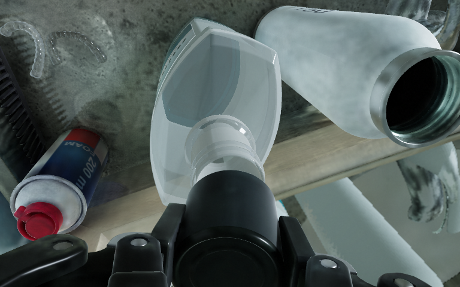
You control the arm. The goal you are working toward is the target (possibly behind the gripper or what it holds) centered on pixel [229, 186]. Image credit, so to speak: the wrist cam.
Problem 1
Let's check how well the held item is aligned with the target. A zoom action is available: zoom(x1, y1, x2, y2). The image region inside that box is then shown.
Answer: zoom(120, 87, 320, 287)
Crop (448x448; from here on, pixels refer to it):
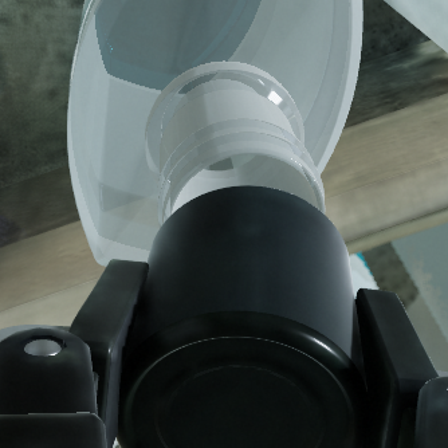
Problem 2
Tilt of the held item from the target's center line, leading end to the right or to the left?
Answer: right
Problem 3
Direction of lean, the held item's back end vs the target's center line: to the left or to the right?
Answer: left
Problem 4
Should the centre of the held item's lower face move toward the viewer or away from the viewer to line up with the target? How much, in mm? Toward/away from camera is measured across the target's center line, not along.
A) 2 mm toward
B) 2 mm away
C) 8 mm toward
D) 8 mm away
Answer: C
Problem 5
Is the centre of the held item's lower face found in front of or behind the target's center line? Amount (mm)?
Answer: 8 mm behind
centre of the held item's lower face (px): (248, 271)
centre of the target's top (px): (245, 222)
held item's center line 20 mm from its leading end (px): (244, 336)
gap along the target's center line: 6 mm
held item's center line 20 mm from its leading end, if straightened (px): (264, 335)
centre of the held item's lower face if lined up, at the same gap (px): (250, 239)
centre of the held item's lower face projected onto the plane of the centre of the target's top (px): (244, 254)
